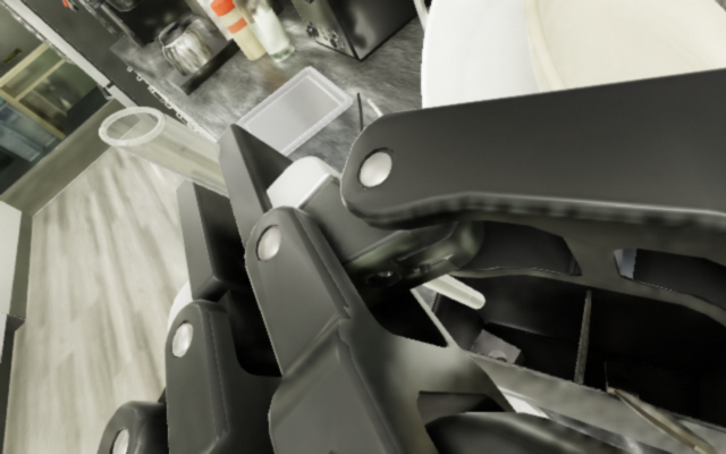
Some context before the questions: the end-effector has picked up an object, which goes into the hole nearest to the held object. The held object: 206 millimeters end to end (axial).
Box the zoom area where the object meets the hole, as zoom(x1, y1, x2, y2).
zoom(430, 230, 580, 380)
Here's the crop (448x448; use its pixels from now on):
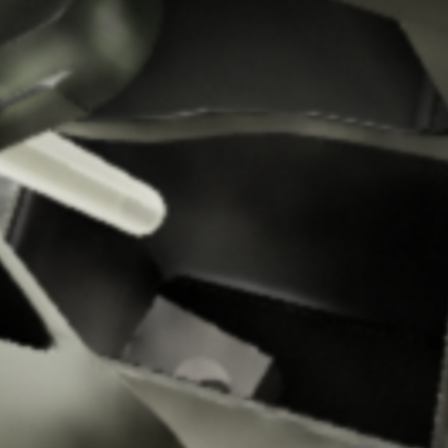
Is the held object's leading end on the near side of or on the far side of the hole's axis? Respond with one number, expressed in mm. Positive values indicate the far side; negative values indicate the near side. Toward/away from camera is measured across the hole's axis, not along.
7
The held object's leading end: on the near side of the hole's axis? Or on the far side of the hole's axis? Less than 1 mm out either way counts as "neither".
far side
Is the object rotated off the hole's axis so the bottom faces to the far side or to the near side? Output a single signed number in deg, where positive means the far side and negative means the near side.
8
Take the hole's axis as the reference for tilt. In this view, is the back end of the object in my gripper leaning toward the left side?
Yes
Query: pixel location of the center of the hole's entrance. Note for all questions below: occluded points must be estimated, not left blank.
(200,384)
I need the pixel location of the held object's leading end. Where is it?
(140,210)
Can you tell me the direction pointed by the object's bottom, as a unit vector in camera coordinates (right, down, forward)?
[0.57, 0.32, 0.76]
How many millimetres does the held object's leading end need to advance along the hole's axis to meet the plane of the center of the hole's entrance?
Can't tell exactly from this far: about 71 to 104 mm. A closer look would help.
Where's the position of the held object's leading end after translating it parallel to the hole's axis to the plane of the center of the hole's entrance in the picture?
(210,347)
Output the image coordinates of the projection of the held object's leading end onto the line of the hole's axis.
(125,255)
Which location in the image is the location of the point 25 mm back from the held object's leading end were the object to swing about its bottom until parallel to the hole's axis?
(113,158)
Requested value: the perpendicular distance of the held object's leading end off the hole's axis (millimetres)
10
